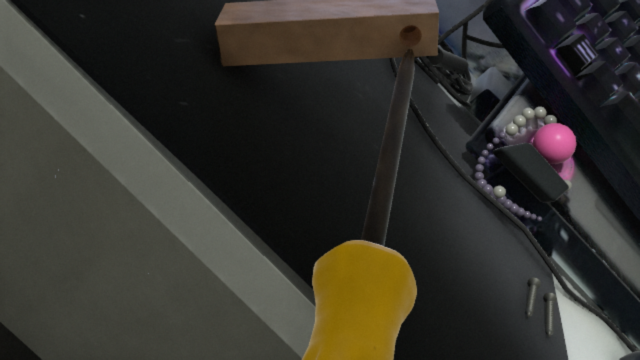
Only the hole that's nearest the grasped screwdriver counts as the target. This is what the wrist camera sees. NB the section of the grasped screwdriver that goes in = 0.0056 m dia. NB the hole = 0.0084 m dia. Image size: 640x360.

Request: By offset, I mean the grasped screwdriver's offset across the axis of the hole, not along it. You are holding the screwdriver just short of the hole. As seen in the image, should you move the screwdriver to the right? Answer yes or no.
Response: Yes
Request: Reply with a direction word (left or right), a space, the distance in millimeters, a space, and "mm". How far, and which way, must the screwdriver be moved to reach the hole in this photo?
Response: right 1 mm
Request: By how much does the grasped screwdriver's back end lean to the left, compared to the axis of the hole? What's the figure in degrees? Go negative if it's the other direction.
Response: 10
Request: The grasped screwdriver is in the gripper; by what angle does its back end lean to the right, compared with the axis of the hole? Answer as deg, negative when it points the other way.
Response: -10
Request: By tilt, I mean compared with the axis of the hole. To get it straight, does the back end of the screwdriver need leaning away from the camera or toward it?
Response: Toward the camera
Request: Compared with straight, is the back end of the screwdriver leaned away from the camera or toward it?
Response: Away from the camera
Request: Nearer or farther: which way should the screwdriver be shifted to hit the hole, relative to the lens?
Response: Nearer
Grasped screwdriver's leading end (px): [410, 50]
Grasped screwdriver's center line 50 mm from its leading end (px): [395, 126]
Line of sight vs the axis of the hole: 22°
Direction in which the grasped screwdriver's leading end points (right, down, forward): [0.20, -0.64, 0.74]
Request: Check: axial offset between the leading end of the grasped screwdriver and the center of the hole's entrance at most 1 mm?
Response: Yes
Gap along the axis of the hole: 0.001 m
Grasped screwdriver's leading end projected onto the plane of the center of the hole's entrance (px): [410, 49]
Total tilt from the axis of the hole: 11°
